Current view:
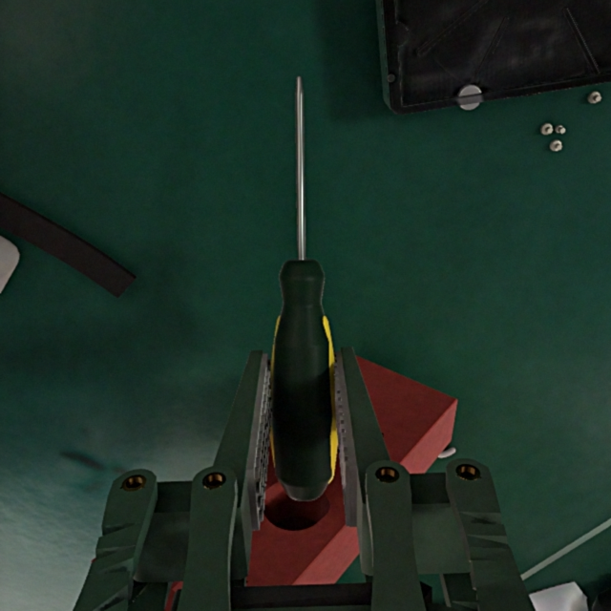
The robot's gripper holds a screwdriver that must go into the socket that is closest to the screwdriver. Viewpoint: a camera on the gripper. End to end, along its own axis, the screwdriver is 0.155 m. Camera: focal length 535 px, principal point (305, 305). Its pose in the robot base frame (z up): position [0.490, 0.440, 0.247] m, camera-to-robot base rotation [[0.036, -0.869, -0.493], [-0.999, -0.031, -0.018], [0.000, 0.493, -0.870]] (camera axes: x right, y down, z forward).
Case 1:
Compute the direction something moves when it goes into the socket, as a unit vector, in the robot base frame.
[-1.00, -0.05, 0.00]
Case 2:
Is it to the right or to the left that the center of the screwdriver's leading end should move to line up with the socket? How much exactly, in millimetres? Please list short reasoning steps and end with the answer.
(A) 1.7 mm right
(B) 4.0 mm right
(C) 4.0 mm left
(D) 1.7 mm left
Leading end at (304, 494), socket at (294, 502)
Gap along the axis ≈ 2.4 mm
Pushed straight in, it lands at (304, 499)
Its miss has a component of 10.1 px to the right
Scale that way ≈ 2.53 px/mm
Offset = 10.1 / 2.53 = 4.0 mm
=> C
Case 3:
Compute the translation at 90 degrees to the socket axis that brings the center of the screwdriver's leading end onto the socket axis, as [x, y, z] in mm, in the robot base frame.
[-0.2, 4.0, 1.8]
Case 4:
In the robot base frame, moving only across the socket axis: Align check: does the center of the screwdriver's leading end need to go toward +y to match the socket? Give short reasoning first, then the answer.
Move to the right ≈ -4.0 mm, along [0.05, -1.00, -0.03]
Move away from the viewer ≈ -1.7 mm, along [0.00, 0.03, -1.00]
y: -4.0 × -1.0 + -1.7 × 0.03 = 3.9 mm
=> yes
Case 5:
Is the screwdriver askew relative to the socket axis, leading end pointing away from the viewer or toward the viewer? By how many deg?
toward, 19 degrees
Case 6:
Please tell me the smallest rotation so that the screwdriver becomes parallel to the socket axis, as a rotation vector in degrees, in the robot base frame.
[1, -19, 0]
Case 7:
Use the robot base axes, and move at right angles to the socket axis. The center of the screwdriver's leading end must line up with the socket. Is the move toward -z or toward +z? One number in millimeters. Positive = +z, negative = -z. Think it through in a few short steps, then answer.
Move to the right ≈ -4.0 mm, along [0.05, -1.00, -0.03]
Move away from the viewer ≈ -1.7 mm, along [0.00, 0.03, -1.00]
z: -4.0 × -0.03 + -1.7 × -1.0 = 1.8 mm
=> 1.8
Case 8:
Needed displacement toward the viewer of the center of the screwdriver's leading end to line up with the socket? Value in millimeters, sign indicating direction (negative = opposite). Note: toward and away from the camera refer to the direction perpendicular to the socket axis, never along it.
1.7
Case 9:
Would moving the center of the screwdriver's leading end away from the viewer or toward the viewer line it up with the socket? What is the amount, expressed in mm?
toward, 1.7 mm
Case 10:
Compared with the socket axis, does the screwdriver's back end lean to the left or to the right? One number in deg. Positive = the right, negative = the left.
1
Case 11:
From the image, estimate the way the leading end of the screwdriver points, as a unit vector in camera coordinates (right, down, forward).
[0.01, 0.98, 0.19]
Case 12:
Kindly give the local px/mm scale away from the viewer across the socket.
2.1
